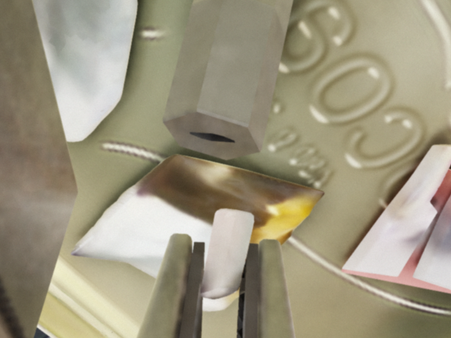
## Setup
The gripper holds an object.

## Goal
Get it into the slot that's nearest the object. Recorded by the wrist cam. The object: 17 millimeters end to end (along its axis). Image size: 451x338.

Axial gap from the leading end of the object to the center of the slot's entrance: 11.5 mm
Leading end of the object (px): [236, 209]
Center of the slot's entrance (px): [212, 137]
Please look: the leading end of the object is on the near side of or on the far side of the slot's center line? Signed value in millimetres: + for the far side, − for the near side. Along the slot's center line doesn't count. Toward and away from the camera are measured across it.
2.9
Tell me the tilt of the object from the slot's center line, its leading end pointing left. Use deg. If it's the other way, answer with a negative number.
0.3
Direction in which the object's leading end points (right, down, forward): [0.18, -0.95, 0.25]
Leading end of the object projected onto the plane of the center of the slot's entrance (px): [248, 152]
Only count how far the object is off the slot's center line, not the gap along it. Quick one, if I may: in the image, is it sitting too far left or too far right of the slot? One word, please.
right
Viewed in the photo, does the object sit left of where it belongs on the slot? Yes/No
No
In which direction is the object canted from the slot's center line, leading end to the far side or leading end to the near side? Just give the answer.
Near side
